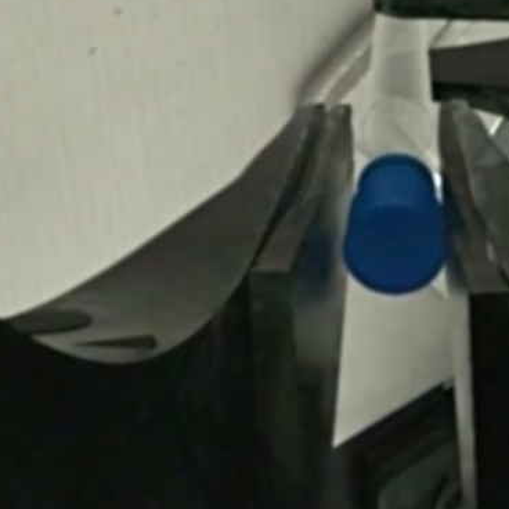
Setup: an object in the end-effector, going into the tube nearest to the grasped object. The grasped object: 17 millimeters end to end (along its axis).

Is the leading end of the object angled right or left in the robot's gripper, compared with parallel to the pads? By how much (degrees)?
0°
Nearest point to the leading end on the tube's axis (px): (396, 213)
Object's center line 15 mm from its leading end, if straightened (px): (395, 237)
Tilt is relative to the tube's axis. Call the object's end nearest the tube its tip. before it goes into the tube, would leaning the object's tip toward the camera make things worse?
yes
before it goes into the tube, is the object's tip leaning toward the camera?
yes
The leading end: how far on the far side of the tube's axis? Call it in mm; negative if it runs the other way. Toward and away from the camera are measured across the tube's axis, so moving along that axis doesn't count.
-4.6
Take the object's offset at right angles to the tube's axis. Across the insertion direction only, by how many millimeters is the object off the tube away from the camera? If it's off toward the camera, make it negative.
-4.6 mm
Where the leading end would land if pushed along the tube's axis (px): (398, 105)
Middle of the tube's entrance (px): (398, 130)
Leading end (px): (396, 183)
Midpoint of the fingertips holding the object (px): (392, 70)
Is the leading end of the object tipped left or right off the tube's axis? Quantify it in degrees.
0°
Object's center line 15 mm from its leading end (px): (394, 243)
